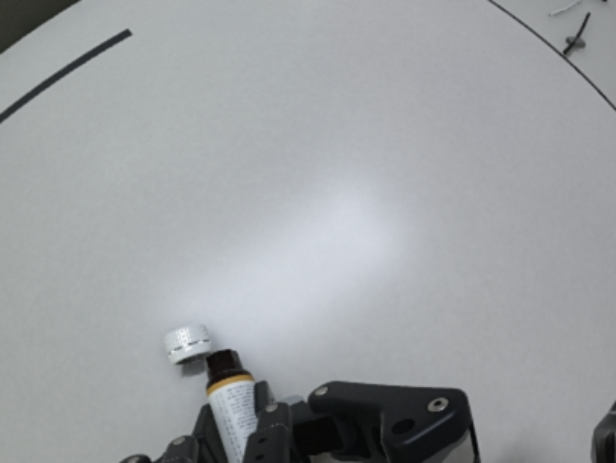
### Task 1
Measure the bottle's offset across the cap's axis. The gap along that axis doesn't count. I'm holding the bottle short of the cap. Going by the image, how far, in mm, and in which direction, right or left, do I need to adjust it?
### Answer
12.8 mm, left
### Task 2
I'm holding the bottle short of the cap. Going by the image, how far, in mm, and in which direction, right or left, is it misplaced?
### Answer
12.8 mm, right
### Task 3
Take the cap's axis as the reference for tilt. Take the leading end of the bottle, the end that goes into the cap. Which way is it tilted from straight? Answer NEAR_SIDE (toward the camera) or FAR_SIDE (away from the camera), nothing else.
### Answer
FAR_SIDE
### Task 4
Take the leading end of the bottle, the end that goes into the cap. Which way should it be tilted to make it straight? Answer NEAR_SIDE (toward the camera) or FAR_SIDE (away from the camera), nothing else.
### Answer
NEAR_SIDE
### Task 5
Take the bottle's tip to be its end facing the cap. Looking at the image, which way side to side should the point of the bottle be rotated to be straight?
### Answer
Left
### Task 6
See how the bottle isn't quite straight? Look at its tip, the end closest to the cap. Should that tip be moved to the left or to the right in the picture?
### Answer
Left
